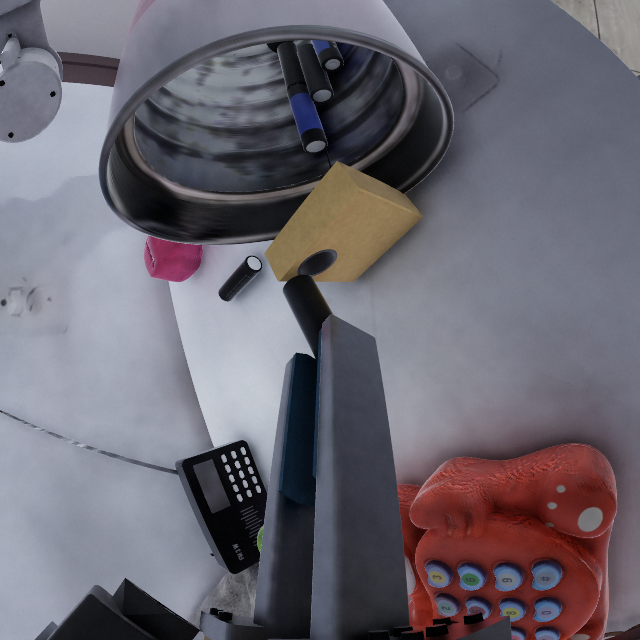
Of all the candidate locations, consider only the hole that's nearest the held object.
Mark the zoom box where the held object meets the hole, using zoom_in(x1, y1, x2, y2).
zoom_in(240, 200, 370, 330)
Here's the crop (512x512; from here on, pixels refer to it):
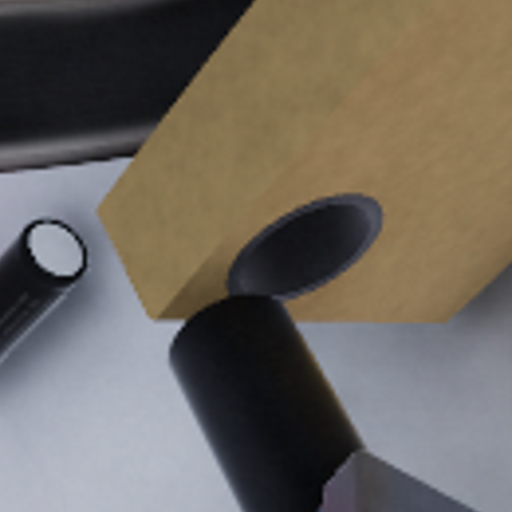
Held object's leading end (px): (221, 327)
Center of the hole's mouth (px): (305, 251)
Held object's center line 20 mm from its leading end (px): (299, 471)
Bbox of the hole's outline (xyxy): [239, 203, 370, 297]
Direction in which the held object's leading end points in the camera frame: [-0.42, -0.78, 0.46]
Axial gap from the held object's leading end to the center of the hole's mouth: 1.9 mm
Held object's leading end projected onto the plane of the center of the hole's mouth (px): (214, 313)

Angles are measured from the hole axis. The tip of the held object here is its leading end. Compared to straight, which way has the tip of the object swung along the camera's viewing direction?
Away from the camera

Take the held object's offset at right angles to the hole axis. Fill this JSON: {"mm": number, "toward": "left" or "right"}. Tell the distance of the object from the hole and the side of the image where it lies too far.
{"mm": 11.9, "toward": "left"}

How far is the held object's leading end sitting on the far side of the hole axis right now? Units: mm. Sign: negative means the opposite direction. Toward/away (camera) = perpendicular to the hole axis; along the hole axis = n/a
2.4

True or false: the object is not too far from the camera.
False
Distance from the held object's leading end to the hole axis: 12.1 mm
